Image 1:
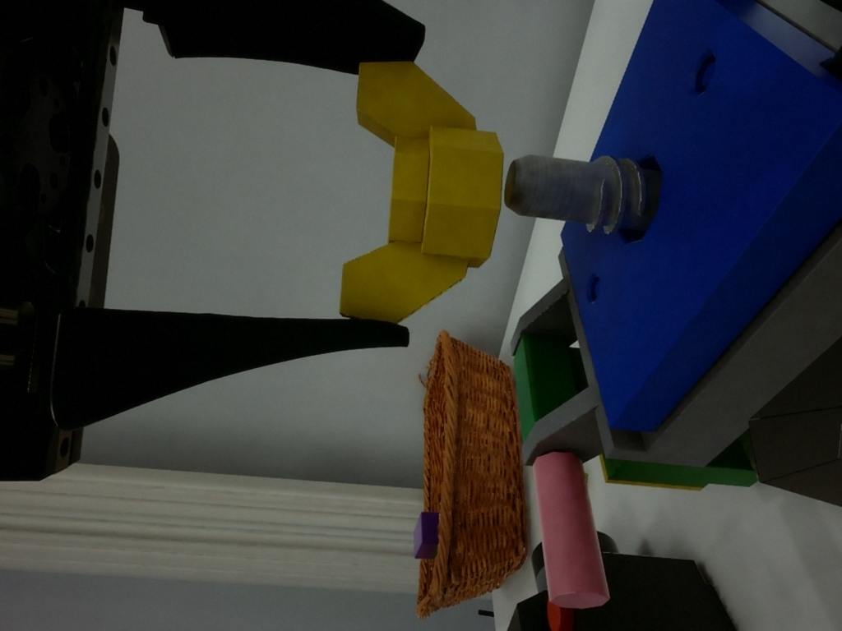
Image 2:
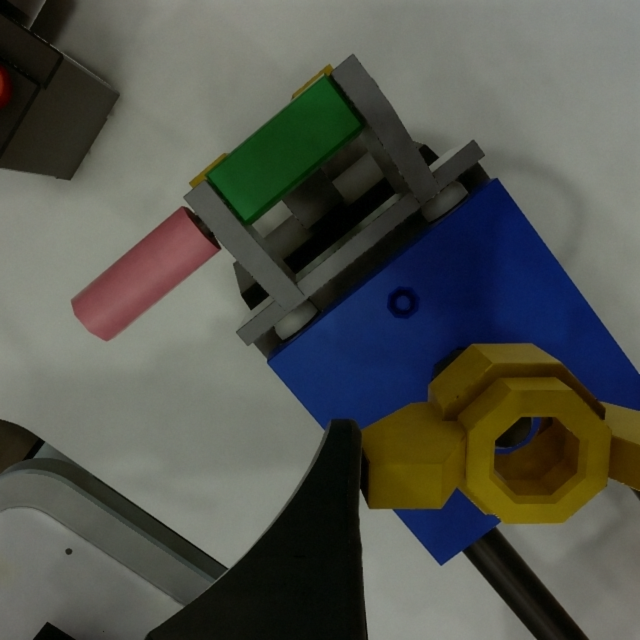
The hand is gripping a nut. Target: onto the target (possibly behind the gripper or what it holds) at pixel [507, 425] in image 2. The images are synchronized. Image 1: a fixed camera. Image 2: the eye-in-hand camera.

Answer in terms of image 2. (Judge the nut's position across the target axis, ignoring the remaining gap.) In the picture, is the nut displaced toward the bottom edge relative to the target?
No

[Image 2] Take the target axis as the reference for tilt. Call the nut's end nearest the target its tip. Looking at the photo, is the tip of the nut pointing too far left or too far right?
It's pointing too far right.

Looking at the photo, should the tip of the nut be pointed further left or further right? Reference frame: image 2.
It should be pointed further left.

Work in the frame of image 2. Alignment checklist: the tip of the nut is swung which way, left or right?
right

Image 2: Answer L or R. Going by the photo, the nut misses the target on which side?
L
